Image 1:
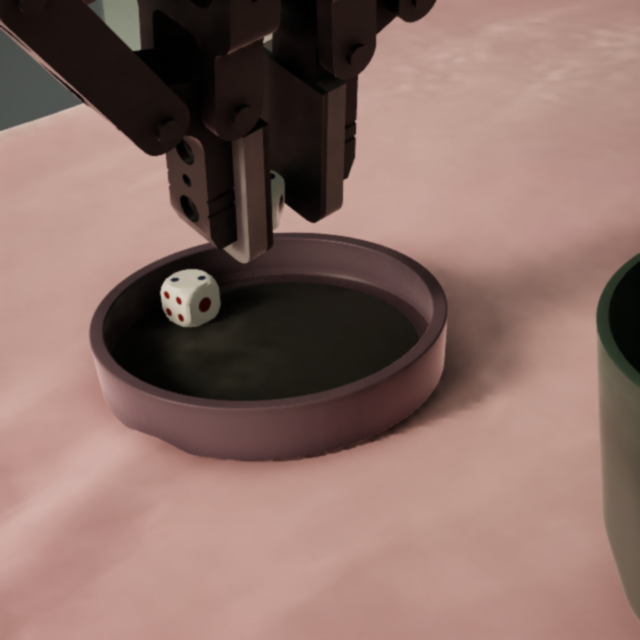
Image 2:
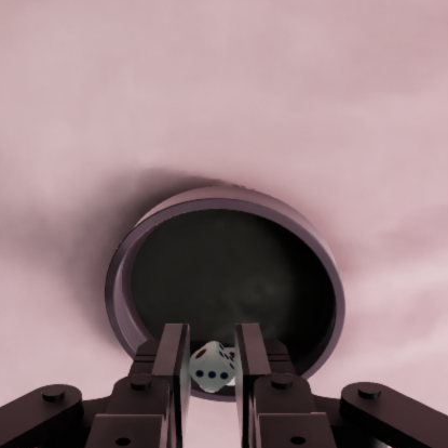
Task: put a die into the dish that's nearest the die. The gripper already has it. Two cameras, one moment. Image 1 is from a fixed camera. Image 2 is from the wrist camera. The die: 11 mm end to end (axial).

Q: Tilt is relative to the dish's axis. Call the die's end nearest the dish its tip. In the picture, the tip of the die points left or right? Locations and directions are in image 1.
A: left
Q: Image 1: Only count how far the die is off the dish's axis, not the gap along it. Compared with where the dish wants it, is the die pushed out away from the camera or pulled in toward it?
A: Pushed out
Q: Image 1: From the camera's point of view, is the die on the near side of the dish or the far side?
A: The far side.
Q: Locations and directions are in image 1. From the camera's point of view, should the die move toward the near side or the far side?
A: Toward the near side.
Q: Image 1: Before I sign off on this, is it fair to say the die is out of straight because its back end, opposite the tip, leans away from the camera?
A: No
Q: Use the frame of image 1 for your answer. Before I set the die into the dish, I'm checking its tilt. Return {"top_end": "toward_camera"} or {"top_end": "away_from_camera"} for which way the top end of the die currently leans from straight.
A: {"top_end": "toward_camera"}
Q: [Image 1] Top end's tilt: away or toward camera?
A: toward
